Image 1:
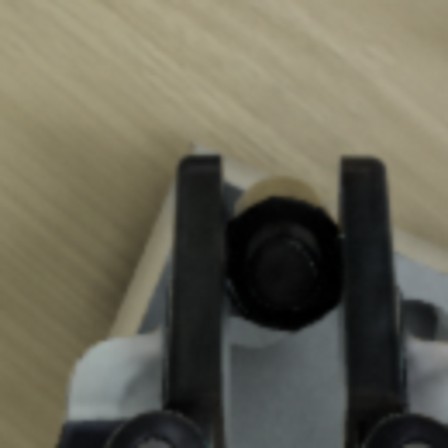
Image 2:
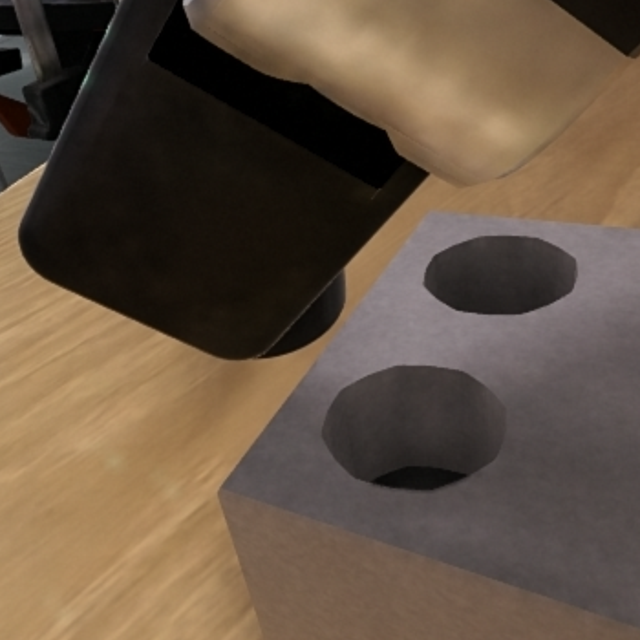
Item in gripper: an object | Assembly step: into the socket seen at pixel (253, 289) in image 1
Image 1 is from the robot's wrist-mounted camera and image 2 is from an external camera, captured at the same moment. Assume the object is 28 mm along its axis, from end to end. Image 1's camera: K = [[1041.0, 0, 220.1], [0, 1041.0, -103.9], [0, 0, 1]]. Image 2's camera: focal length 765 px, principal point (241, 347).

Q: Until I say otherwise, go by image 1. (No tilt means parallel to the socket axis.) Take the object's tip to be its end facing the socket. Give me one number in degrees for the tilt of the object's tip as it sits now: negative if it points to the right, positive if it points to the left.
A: -7°

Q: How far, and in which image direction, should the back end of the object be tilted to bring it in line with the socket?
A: 7° to the right

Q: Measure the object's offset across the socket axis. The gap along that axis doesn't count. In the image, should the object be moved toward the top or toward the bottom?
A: Bottom

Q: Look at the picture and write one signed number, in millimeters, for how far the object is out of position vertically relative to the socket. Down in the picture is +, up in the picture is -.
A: -13 mm

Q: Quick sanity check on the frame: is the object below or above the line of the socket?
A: Above

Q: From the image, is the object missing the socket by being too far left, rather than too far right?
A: No
